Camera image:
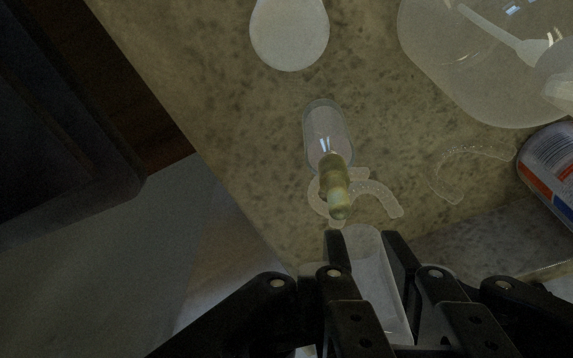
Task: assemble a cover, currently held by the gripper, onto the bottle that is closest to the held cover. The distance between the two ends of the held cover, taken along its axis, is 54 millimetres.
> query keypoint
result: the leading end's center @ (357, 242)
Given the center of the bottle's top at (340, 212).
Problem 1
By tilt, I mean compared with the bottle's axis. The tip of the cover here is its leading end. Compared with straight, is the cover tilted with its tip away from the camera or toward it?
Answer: It's tilted with its tip away from the camera.
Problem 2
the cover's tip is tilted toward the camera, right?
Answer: no
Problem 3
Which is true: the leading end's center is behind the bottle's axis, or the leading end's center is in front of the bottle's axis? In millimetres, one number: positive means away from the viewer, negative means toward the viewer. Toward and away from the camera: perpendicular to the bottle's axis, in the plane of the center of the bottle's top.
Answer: -6
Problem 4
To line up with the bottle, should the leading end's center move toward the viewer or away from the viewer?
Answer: Away
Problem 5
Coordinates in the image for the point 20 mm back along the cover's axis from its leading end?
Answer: (365, 274)
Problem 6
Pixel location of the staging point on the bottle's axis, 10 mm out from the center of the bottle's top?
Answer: (342, 224)
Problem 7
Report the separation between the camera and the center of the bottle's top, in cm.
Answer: 20.3 cm
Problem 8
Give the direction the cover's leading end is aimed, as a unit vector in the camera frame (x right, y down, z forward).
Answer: [0.01, -0.50, 0.87]
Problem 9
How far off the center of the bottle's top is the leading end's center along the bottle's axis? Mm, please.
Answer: 31 mm
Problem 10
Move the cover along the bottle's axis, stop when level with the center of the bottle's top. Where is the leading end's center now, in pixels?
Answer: (348, 201)
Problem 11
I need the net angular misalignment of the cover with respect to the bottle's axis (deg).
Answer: 2.2 deg
